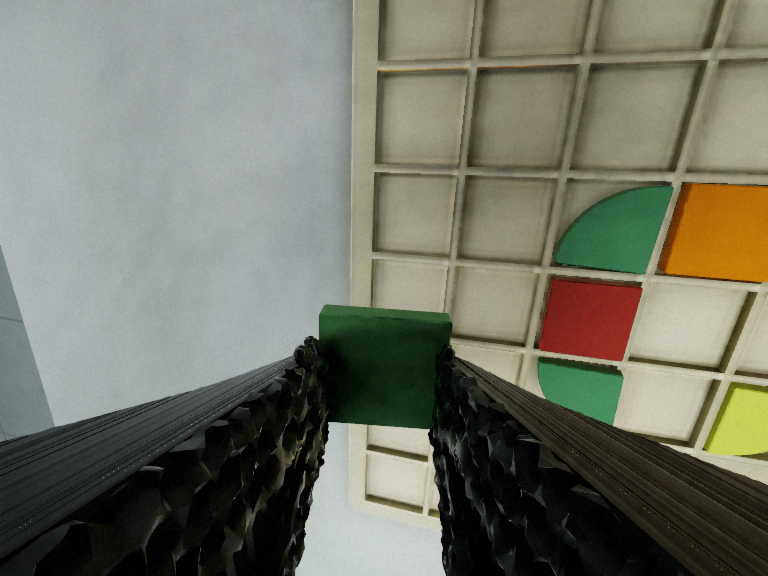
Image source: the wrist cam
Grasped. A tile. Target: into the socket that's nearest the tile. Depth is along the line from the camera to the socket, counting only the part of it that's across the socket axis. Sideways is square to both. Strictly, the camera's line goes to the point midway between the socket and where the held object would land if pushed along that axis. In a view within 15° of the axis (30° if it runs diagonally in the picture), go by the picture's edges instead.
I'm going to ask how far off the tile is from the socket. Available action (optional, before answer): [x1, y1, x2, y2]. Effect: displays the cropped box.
[180, 200, 530, 550]
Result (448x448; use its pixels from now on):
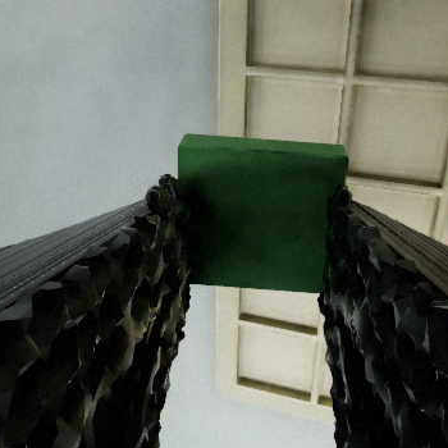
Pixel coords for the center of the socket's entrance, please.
(290, 125)
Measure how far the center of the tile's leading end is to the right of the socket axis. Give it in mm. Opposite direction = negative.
+2.2
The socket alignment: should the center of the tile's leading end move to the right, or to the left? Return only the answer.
left
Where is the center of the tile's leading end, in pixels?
(259, 208)
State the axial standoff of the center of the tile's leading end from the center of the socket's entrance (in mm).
54.8 mm
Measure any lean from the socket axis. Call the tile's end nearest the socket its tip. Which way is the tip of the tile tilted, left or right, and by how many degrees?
Left, 11.3 degrees
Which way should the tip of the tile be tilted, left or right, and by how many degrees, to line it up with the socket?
Right, 11.3 degrees
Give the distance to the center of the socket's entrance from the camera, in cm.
13.1 cm
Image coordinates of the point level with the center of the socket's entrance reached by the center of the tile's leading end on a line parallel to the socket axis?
(306, 110)
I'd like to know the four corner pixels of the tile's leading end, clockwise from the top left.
(183, 132), (345, 144), (326, 276), (182, 265)
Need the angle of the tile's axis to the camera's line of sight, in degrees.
31.8°
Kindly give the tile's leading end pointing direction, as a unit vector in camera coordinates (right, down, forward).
[0.03, -0.34, 0.94]
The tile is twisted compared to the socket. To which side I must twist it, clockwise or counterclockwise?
Counterclockwise
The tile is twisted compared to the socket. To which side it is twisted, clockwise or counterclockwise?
Clockwise
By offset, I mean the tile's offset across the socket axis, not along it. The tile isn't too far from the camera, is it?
No, it isn't.
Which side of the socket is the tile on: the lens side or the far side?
the lens side
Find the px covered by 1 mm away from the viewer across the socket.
3.2
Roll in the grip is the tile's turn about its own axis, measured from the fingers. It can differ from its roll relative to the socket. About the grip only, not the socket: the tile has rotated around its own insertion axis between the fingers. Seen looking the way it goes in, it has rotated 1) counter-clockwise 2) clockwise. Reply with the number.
2
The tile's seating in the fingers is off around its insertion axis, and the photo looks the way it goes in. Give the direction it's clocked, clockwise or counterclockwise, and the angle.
clockwise, 1.7°
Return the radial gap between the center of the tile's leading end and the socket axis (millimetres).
6.7 mm
